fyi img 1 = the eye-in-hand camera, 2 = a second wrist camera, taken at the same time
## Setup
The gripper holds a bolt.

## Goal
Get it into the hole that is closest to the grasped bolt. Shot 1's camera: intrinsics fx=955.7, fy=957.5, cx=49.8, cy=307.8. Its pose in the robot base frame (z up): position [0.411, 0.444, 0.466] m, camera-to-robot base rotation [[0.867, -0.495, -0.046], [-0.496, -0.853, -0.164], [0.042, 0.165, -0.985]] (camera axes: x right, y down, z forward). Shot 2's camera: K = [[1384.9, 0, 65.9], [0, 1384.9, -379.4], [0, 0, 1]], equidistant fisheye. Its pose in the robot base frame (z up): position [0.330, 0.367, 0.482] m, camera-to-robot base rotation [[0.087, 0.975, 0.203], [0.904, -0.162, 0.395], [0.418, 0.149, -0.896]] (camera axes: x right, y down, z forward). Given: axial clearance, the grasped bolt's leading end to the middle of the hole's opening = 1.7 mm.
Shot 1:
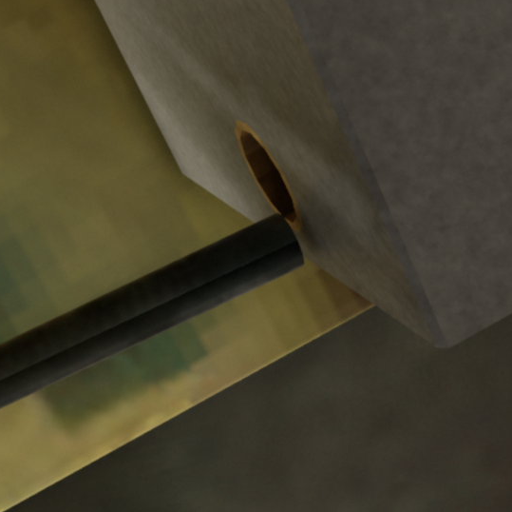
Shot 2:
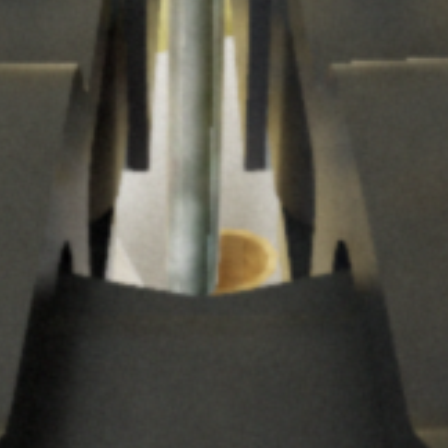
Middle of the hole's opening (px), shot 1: [267, 176]
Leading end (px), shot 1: [290, 239]
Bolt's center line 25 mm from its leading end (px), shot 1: [57, 350]
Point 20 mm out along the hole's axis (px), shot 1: [92, 276]
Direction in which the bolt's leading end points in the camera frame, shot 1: [0.90, -0.43, -0.04]
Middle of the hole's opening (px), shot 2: [222, 260]
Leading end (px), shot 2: [191, 283]
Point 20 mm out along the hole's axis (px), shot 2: [216, 117]
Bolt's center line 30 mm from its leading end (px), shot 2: [195, 47]
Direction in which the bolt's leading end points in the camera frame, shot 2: [0.02, 0.99, 0.16]
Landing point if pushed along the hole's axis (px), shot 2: [192, 294]
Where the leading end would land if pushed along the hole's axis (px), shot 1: [305, 231]

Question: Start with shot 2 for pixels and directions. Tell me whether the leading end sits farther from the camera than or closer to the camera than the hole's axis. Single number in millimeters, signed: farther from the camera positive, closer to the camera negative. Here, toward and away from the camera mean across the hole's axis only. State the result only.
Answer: -5.8

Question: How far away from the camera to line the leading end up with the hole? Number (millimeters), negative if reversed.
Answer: 5.8

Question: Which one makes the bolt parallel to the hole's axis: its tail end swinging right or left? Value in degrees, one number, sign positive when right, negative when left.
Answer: -3.4

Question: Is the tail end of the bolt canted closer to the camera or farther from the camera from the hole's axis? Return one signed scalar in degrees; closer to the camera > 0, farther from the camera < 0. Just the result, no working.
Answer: -2.5

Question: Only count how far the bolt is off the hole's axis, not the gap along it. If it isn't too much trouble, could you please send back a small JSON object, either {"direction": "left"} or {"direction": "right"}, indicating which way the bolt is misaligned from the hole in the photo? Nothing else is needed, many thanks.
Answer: {"direction": "left"}

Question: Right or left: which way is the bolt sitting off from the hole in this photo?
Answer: left
